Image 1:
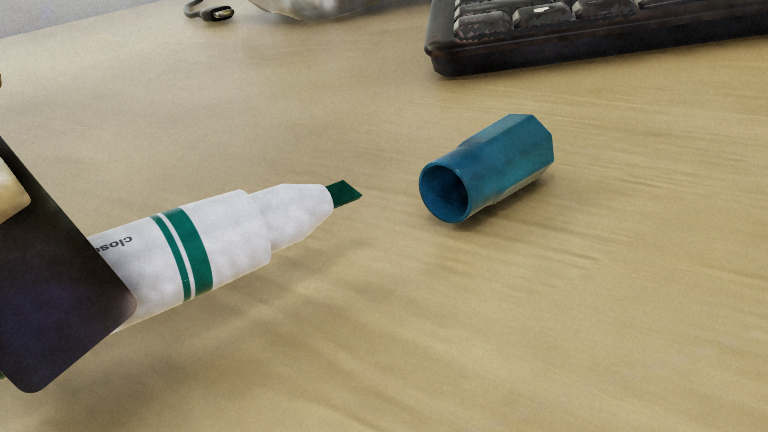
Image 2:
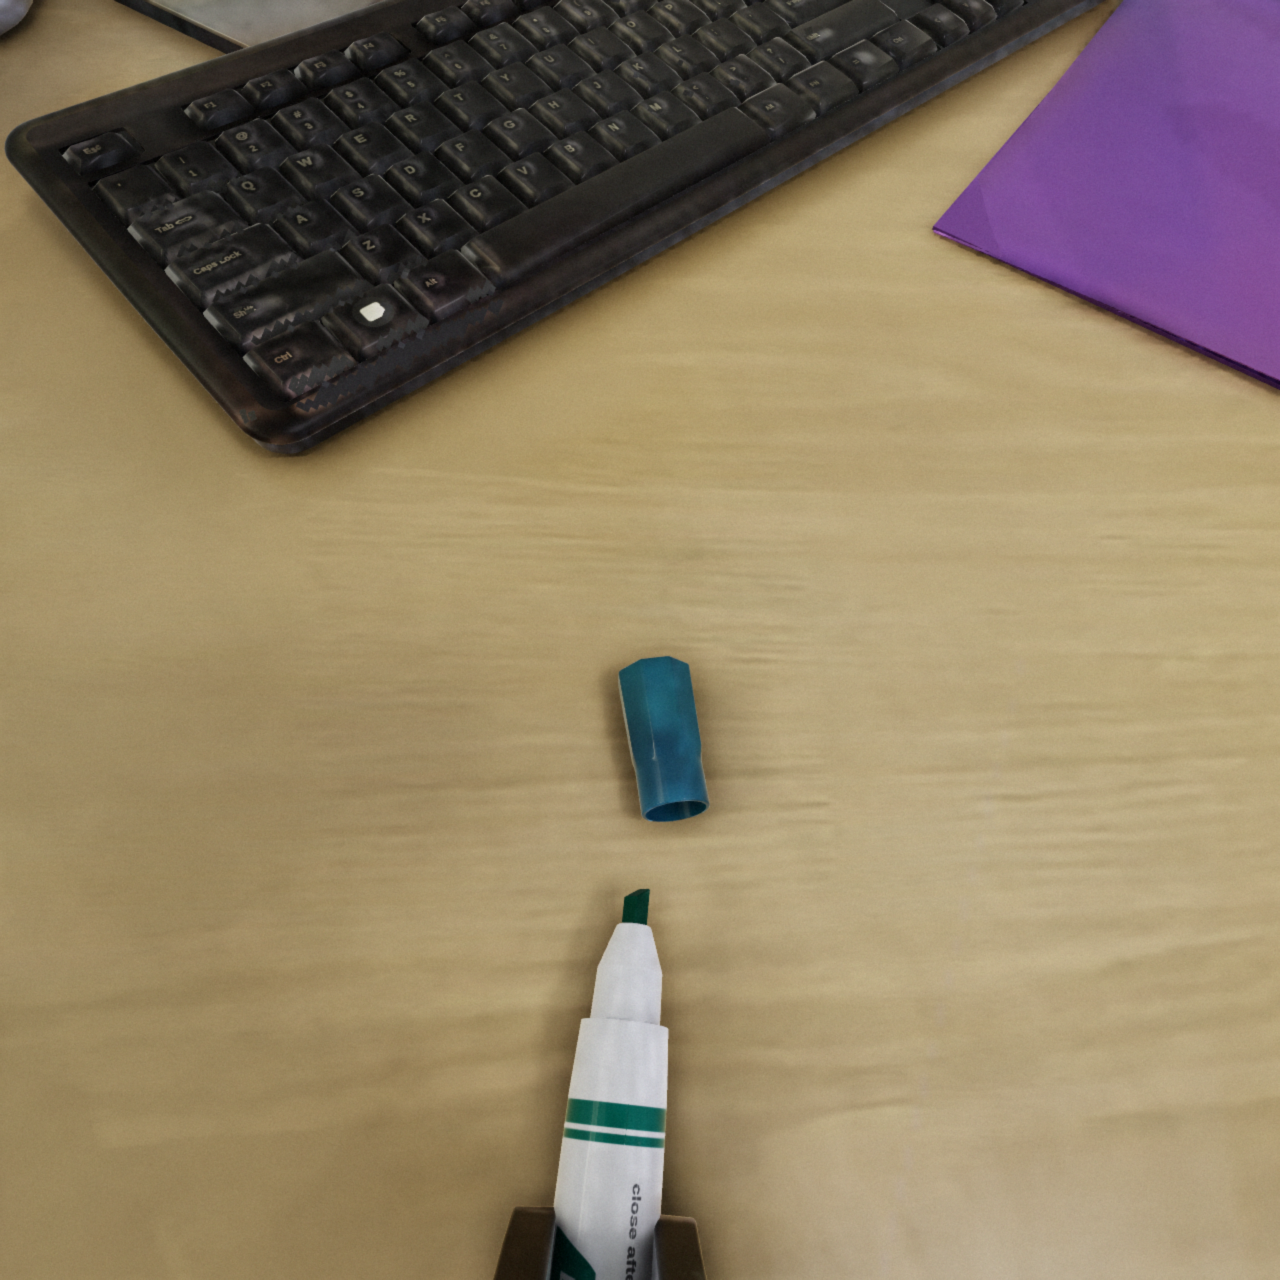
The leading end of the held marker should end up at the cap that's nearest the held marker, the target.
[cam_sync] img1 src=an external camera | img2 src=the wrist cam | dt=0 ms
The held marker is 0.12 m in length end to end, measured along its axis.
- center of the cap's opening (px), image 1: (443, 193)
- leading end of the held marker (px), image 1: (357, 191)
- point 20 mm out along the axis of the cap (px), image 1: (383, 229)
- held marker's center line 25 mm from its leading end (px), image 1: (251, 232)
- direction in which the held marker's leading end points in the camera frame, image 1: [0.81, -0.33, 0.47]
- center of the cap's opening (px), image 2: (675, 811)
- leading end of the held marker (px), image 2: (640, 887)
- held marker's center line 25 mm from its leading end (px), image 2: (627, 1027)
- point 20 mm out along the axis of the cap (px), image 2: (692, 908)
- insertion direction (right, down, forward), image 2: [-0.14, -0.87, 0.48]
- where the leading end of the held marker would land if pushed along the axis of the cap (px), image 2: (629, 809)
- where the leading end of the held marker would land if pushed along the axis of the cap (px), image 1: (405, 166)
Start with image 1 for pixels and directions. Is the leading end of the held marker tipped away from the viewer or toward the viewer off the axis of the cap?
toward
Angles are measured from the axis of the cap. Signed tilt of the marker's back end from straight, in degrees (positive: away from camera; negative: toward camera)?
+12°
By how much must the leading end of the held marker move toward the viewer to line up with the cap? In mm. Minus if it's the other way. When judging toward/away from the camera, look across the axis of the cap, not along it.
6.5
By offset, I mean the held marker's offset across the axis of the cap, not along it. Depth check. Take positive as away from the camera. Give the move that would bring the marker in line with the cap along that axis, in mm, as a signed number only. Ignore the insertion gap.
-6.5
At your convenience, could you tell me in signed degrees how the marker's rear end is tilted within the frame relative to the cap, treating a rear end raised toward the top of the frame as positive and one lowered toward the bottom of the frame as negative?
+6°
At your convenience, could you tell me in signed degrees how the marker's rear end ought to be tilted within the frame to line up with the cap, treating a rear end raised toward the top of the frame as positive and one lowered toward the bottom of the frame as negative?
-6°
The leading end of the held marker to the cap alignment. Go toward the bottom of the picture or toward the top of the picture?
down
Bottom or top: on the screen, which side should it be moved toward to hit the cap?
bottom
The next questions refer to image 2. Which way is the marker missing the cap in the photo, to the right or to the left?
It's missing it to the left.
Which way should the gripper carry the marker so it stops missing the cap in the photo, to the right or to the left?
It should carry it to the right.
